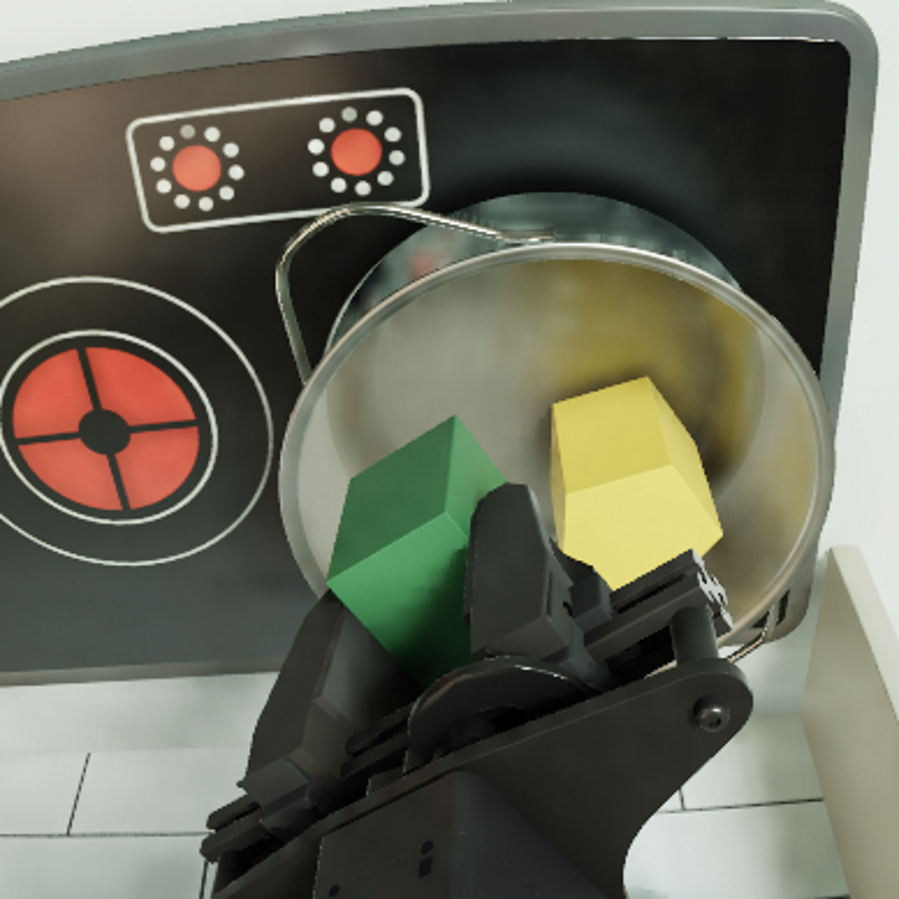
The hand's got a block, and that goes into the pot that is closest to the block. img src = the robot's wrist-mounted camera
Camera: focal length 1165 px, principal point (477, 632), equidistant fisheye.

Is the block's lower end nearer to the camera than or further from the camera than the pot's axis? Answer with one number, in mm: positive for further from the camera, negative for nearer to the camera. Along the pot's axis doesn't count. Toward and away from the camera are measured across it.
-7.6
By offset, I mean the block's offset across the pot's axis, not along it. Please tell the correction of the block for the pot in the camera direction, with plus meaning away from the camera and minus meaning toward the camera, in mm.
+7.6 mm
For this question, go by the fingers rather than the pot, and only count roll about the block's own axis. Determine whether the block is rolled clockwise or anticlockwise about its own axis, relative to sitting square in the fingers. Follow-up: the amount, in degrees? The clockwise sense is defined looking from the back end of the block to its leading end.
Clockwise, 2 deg
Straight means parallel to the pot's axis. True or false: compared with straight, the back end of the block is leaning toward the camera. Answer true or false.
true
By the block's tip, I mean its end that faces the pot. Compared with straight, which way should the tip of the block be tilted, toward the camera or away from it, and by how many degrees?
Toward the camera, 5°
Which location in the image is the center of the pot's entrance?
(561, 503)
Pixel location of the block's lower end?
(458, 516)
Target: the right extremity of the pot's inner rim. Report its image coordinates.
(821, 485)
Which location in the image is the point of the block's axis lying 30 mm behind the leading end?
(451, 603)
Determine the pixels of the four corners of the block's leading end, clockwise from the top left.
(348, 479), (455, 413), (564, 553), (460, 609)
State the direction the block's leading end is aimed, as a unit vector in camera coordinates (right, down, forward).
[0.03, -0.61, 0.79]
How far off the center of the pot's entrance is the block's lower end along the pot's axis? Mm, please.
11.9 mm
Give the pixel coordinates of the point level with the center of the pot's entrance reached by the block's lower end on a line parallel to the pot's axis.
(457, 482)
